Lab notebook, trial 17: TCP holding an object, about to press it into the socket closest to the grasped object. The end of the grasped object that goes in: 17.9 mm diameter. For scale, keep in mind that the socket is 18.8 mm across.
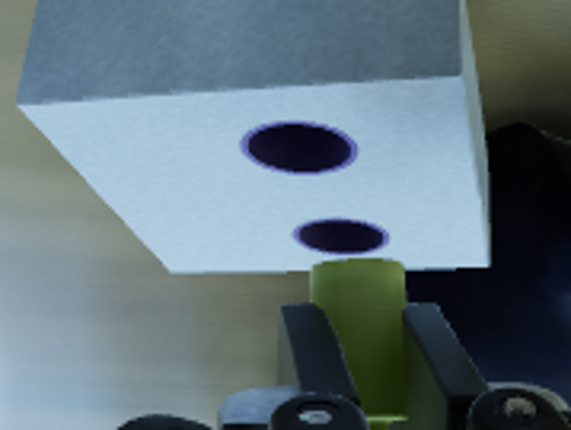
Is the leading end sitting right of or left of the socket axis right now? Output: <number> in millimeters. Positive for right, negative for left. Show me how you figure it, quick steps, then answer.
Leading end at (357, 266), socket at (299, 149)
Gap along the axis ≈ 22.1 mm
Pushed straight in, it lands at (362, 149)
Its miss has a component of 63.5 px right
Scale that way ≈ 5.55 px/mm
Offset = 63.5 / 5.55 = 11.4 mm
Answer: 11.4
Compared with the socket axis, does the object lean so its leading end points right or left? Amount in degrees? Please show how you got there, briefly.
Leading end at (357, 266)
20 mm back along its center line: (359, 383)
If it were straight, that would be at (350, 380)
The difference has a component of 10.4 px right
At about 6.04 px/mm, that's 10.4 / 6.04 = 1.7 mm
Its tail end leans asin(1.7 / 20) = 5° that way, so its leading end points left
Answer: 5 degrees left
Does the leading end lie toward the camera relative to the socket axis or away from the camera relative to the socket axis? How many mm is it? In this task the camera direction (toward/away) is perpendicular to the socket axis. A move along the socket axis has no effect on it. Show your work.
Leading end at (357, 266), socket at (299, 149)
Gap along the axis ≈ 22.1 mm
Pushed straight in, it lands at (362, 149)
Its miss has a component of 2.9 px toward the camera
Scale that way ≈ 2.54 px/mm
Offset = 2.9 / 2.54 = 1.1 mm
Answer: 1.1 mm toward
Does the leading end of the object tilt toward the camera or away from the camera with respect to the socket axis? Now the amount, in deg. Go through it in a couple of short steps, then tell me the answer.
If it were straight, the object would be seen about 69° from end-on
It's seen about 80° from end-on
Its tail end leans 80 - 69 = 11° away from the camera, so its leading end points toward the camera
Answer: 11 degrees toward
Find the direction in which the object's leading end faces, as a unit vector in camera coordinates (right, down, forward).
[0.02, -0.96, 0.28]
